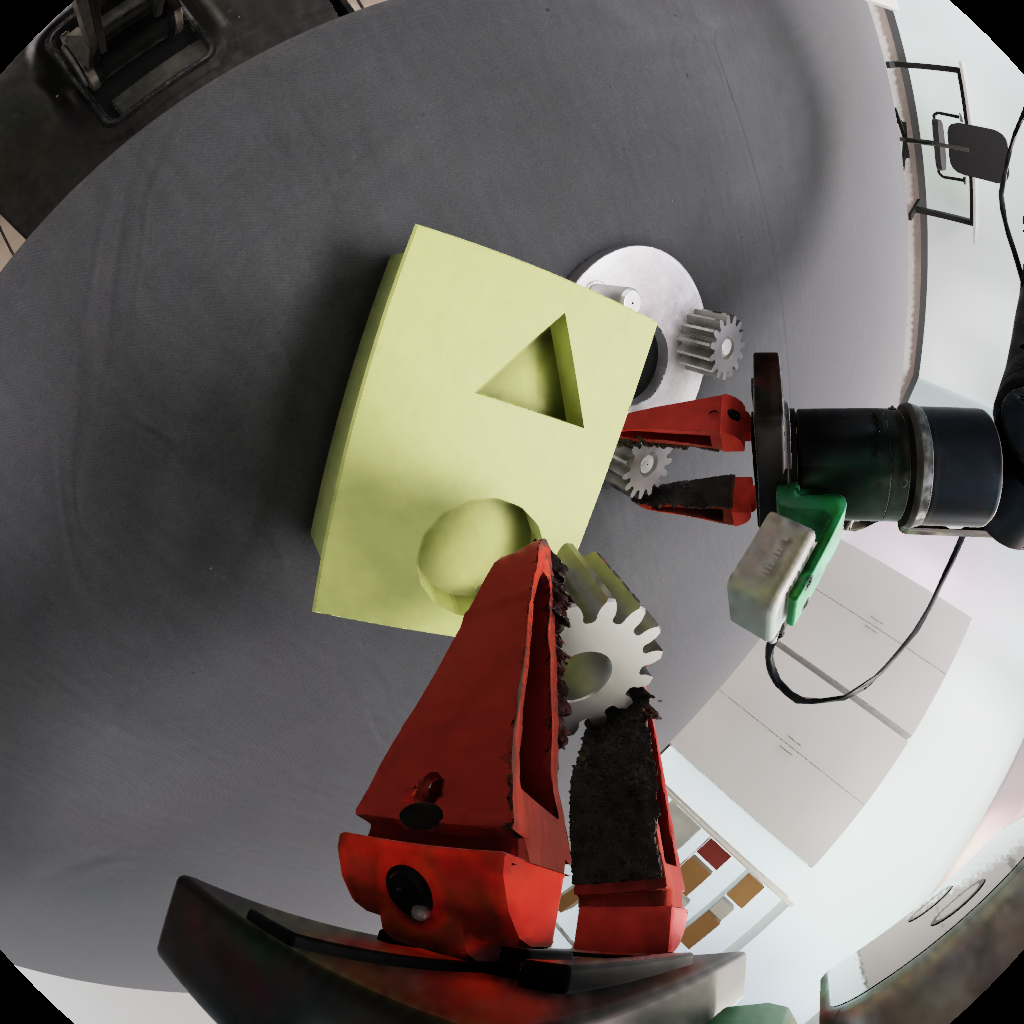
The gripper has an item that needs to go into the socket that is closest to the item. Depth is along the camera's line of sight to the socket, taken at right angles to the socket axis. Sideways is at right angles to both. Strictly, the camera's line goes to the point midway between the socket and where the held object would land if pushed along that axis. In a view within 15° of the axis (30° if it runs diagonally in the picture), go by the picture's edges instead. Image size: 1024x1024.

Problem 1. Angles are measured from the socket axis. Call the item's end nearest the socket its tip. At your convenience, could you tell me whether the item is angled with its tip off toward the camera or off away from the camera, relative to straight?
Toward
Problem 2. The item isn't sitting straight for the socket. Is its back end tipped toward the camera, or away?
Away
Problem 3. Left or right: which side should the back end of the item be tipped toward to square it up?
Right
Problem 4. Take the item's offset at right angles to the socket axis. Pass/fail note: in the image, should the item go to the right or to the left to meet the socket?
To the left
